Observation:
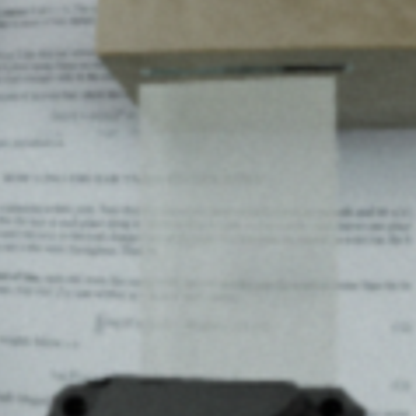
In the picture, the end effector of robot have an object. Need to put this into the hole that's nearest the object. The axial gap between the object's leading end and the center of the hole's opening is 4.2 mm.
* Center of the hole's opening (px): (246, 69)
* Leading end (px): (234, 81)
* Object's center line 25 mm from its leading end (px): (236, 196)
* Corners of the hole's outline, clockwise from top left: (147, 70), (345, 65), (344, 70), (150, 74)
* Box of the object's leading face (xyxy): [138, 76, 334, 86]
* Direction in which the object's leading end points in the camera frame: [-0.01, -1.00, 0.07]
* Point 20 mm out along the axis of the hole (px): (246, 156)
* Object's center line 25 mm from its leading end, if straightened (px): (234, 194)
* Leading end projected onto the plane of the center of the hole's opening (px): (234, 62)

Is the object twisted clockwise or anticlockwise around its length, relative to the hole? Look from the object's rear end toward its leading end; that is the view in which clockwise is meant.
Anticlockwise

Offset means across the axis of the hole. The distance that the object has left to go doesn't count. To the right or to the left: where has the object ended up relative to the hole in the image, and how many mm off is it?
To the left, 3 mm

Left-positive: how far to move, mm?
-3 mm

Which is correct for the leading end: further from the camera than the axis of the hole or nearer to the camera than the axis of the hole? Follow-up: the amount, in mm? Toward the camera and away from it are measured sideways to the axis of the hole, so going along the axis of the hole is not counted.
Unclear from this view: probably between 12 mm nearer and 1 mm nearer. I'd look again from closer, or from another side.

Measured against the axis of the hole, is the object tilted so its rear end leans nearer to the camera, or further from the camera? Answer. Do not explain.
Further

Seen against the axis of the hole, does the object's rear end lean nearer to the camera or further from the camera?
Further

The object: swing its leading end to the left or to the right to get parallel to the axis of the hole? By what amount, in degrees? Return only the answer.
1.0° right
